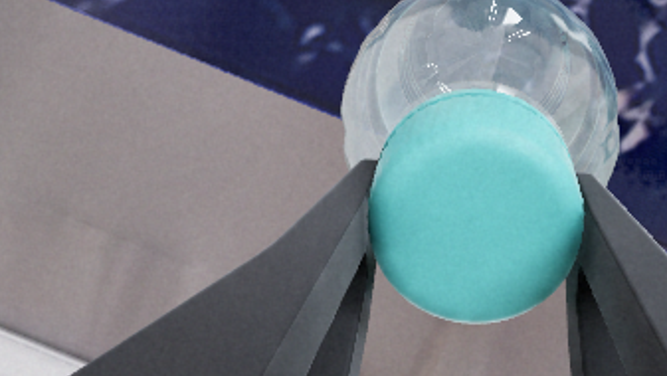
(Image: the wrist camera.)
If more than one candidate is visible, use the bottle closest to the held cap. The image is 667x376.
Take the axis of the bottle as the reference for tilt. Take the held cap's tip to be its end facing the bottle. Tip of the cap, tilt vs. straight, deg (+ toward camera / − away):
6°
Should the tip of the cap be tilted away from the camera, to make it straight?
Yes
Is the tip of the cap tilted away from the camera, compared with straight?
No
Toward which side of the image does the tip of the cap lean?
Left
